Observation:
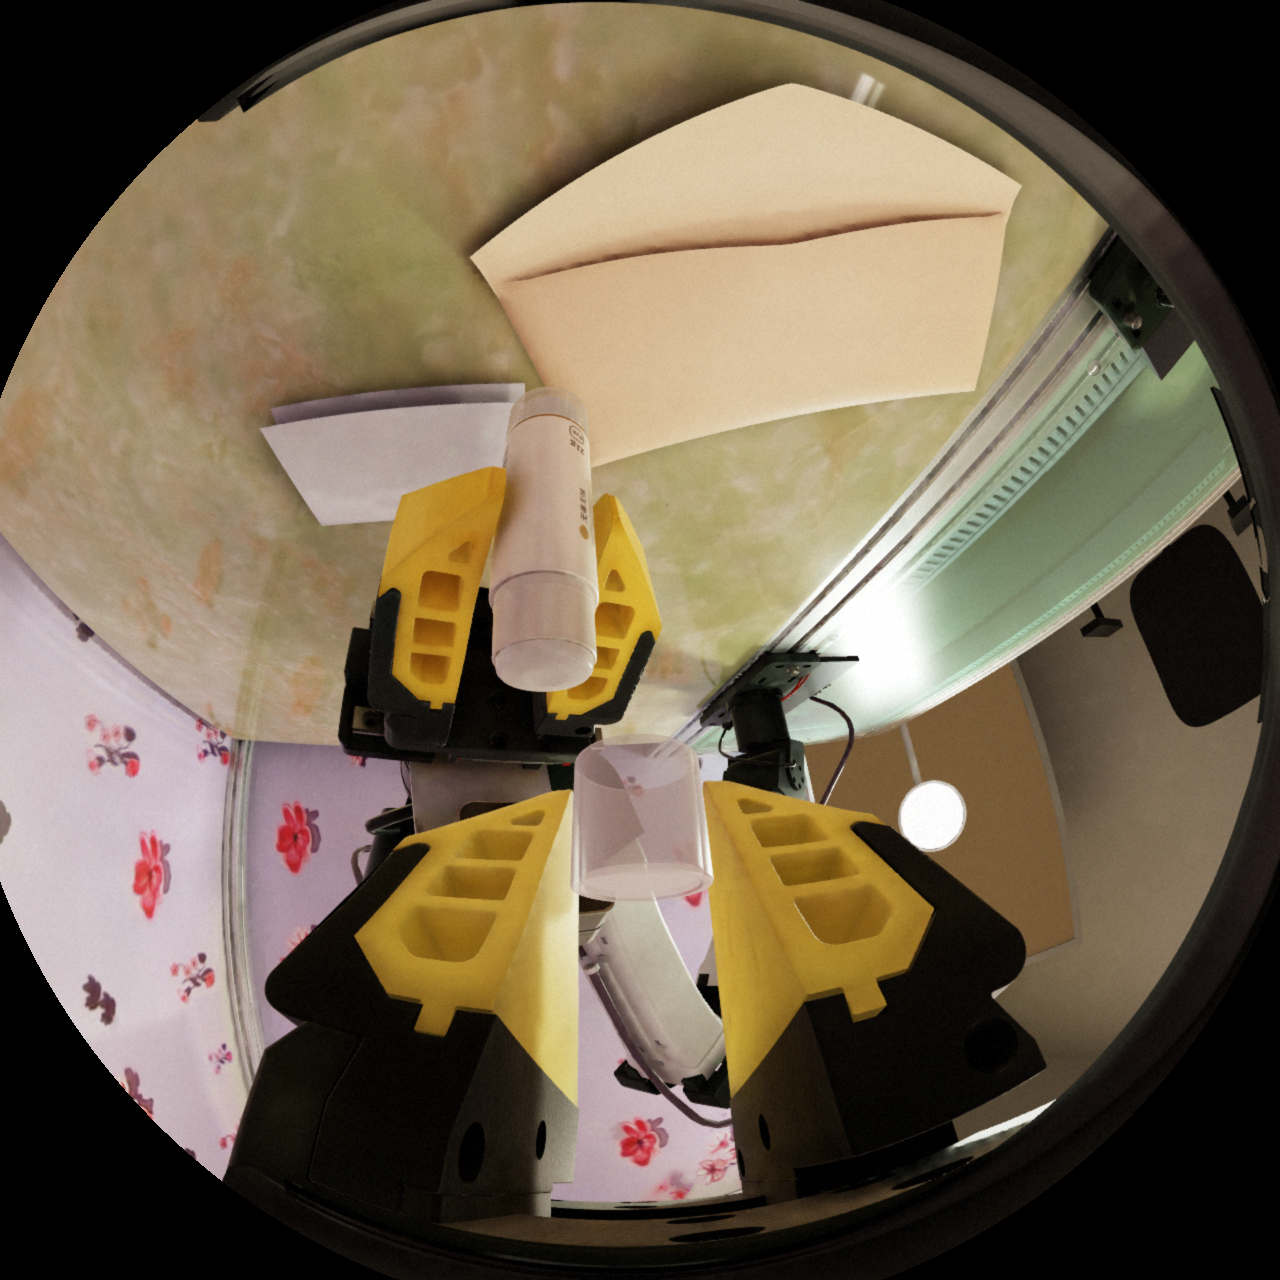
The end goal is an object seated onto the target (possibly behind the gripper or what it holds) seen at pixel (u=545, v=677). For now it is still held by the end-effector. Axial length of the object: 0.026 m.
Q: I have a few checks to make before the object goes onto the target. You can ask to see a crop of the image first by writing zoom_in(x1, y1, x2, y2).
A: zoom_in(380, 540, 780, 940)
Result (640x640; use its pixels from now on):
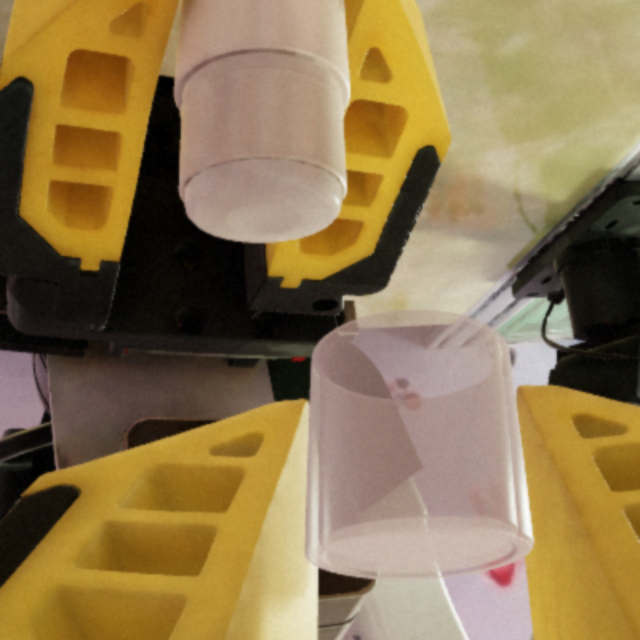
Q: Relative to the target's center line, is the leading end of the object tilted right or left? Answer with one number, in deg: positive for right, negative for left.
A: +5.5
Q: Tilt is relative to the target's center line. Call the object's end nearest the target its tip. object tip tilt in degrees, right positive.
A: 5.5
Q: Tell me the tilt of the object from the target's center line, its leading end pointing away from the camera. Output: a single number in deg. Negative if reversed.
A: +15.8
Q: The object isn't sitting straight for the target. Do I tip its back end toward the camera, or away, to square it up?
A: Away
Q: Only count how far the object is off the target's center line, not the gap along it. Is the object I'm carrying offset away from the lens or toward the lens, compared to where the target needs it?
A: It's offset away from the lens.
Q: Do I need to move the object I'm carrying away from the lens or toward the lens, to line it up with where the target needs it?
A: I need to move it toward the lens.
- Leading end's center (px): (410, 360)
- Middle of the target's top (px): (265, 220)
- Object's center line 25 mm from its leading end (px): (419, 548)
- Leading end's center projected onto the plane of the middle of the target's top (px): (393, 225)
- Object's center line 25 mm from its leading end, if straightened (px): (435, 552)
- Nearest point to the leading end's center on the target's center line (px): (273, 363)
